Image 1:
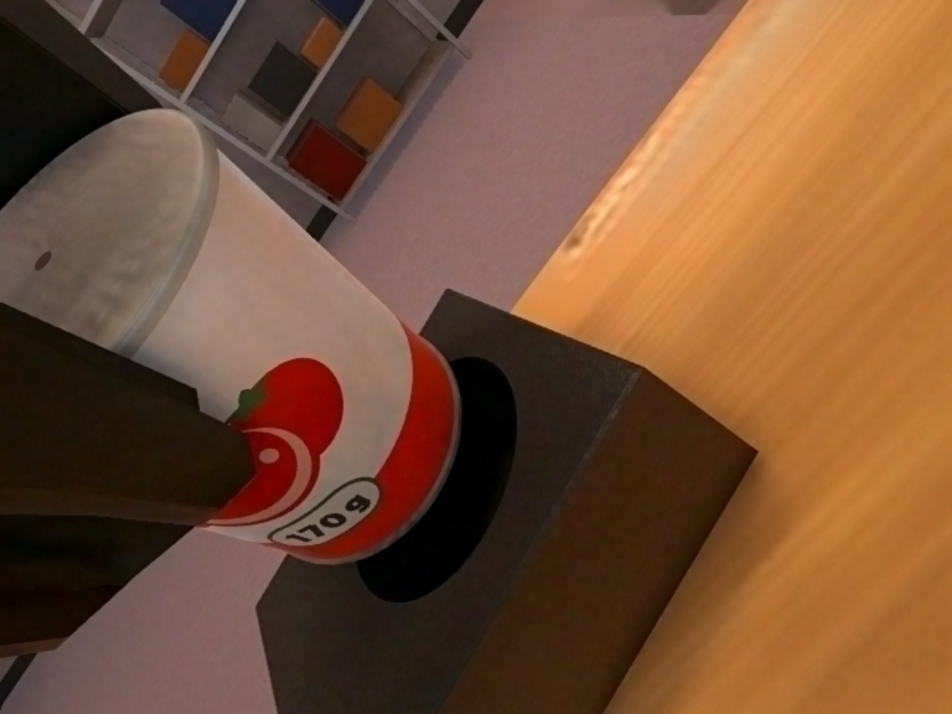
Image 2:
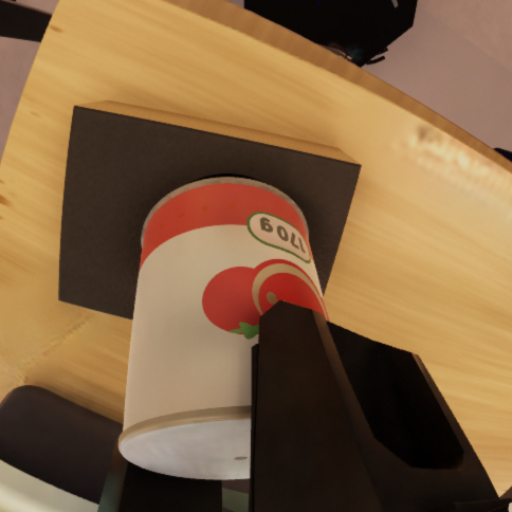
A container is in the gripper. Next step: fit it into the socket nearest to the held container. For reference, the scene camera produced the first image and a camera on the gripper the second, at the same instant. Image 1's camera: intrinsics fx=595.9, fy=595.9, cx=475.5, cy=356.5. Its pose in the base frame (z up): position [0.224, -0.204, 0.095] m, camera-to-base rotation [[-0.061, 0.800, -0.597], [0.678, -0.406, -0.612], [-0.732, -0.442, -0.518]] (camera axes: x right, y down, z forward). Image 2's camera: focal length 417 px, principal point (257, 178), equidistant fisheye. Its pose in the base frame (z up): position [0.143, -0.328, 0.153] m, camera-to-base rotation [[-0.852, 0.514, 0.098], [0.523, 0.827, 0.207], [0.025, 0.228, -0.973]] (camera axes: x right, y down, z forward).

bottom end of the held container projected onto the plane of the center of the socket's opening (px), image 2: (227, 226)
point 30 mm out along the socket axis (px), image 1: (283, 406)
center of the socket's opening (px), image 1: (426, 469)
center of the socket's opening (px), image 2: (228, 248)
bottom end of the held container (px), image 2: (225, 242)
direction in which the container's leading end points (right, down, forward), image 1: [0.42, 0.44, 0.79]

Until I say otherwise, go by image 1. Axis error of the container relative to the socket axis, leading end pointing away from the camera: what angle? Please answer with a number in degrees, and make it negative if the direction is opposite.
24
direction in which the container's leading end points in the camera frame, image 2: [-0.09, -0.60, 0.80]
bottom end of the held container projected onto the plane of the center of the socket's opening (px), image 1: (408, 462)
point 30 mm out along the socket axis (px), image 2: (223, 296)

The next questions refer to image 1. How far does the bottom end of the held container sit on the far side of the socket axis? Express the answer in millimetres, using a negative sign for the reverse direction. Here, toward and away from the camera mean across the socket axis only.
7

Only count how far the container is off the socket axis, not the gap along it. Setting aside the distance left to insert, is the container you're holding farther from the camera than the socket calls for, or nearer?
Farther
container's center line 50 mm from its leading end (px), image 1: (114, 302)
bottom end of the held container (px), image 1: (353, 438)
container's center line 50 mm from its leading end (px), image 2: (236, 418)
